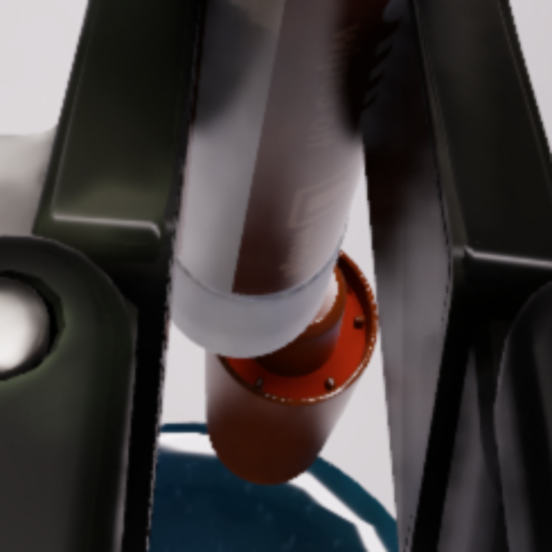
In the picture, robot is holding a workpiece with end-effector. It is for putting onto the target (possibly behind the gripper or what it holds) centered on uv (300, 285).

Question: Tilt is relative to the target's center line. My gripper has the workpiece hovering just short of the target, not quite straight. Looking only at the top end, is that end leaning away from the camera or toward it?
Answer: Toward the camera.
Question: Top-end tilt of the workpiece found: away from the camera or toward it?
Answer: The top end is tilted 12.5° toward the camera.
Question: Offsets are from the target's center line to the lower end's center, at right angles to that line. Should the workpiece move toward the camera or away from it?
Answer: away
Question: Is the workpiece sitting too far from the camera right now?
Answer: No
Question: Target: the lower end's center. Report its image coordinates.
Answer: (242, 260)
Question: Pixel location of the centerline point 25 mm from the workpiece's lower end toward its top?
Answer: (261, 161)
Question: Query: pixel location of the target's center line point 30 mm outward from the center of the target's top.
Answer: (344, 107)
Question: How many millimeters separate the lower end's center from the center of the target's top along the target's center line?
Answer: 7.4 mm
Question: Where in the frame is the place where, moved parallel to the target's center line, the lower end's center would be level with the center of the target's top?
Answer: (234, 300)
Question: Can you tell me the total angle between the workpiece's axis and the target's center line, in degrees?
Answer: 12.5
